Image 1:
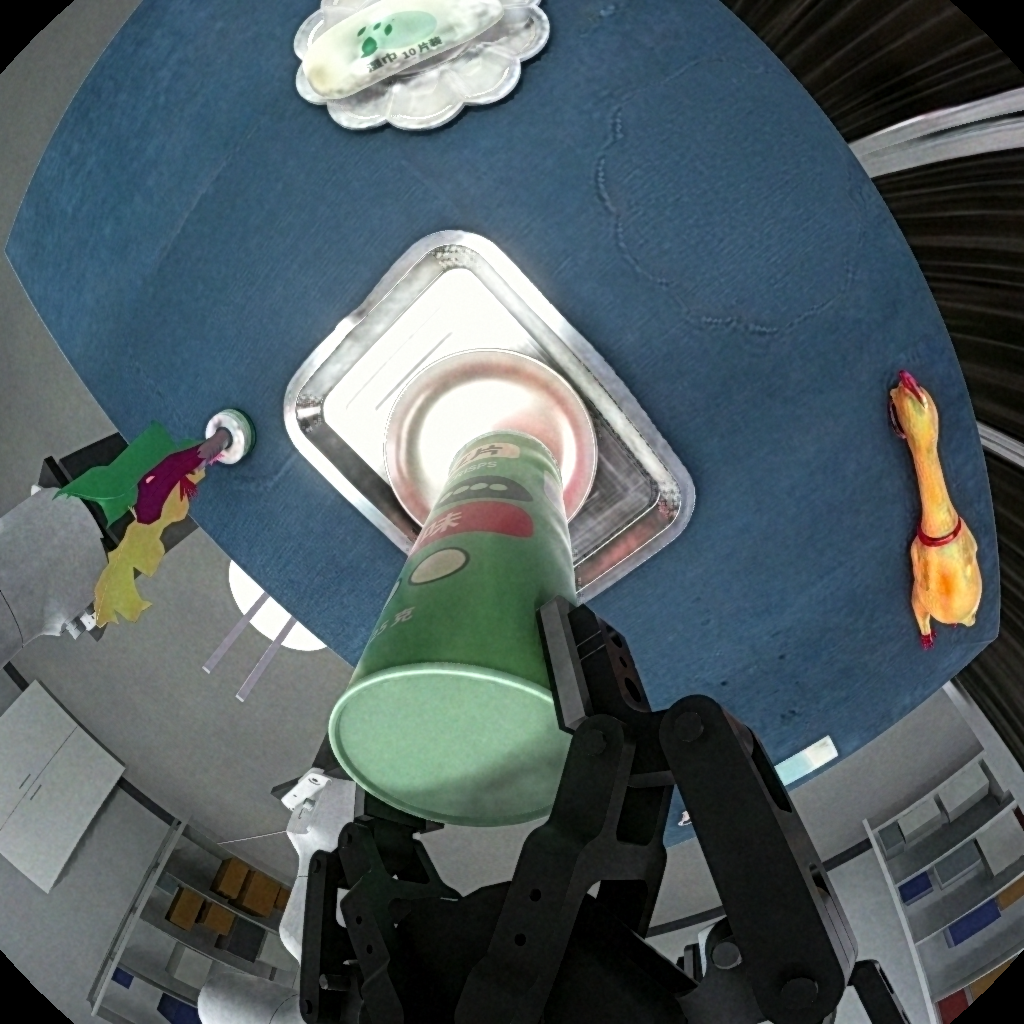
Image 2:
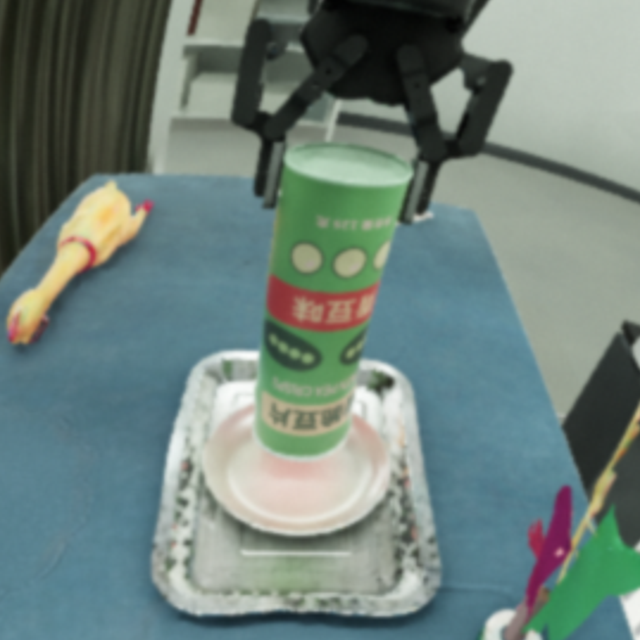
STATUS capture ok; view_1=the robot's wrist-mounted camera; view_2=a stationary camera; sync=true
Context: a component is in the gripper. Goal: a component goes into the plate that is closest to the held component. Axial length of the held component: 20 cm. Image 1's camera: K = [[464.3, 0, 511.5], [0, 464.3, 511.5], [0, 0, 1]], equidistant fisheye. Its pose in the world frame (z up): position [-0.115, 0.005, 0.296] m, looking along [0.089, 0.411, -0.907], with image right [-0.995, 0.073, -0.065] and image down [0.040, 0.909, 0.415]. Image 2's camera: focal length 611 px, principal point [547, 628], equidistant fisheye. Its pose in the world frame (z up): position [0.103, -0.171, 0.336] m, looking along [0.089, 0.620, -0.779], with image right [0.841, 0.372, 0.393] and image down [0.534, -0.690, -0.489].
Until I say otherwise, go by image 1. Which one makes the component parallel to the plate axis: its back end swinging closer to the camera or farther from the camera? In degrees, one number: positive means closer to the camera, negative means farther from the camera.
-1
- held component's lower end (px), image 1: [505, 485]
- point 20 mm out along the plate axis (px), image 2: [300, 437]
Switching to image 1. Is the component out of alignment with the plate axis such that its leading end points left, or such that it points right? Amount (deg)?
left, 1°
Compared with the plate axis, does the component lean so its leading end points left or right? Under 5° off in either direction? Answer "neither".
neither
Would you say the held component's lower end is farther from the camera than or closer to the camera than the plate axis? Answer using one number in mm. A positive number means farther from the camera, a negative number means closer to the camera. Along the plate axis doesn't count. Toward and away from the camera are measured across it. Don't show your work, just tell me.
10
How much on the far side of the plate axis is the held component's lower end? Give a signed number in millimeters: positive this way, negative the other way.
10
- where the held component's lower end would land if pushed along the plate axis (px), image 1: [506, 478]
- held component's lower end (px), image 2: [300, 428]
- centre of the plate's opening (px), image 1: [487, 458]
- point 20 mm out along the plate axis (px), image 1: [483, 468]
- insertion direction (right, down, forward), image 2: [-0.39, 0.49, 0.78]
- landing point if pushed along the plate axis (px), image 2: [298, 439]
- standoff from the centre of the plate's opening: 11 mm
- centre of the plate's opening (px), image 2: [297, 457]
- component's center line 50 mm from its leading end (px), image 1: [499, 518]
